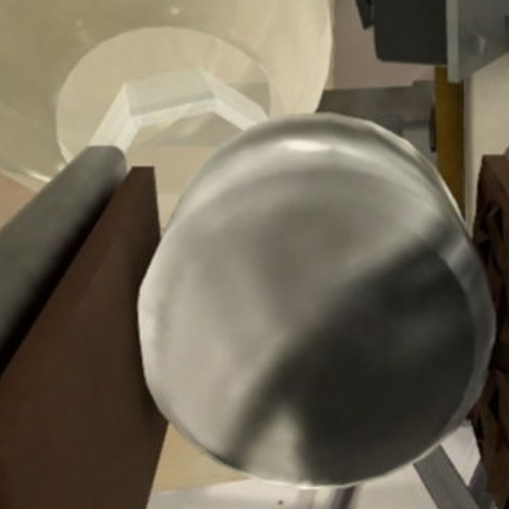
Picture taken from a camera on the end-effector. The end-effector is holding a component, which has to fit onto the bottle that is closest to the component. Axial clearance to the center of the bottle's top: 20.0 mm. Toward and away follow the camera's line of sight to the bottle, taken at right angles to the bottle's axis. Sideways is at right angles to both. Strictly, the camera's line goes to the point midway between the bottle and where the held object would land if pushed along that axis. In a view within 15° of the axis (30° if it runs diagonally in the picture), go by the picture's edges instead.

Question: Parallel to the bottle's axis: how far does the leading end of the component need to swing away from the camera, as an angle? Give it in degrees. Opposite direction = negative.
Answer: -6
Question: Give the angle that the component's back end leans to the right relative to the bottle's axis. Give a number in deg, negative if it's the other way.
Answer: -12
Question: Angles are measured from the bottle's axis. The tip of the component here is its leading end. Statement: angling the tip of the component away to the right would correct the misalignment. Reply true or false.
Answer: false
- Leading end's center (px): (316, 261)
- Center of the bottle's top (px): (198, 203)
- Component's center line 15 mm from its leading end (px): (316, 328)
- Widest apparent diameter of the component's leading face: 297 px
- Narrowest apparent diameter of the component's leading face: 275 px
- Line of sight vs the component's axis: 22 degrees
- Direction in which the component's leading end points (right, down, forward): [-0.02, -0.47, 0.88]
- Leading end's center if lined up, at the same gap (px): (223, 271)
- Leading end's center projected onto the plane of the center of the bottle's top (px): (277, 195)
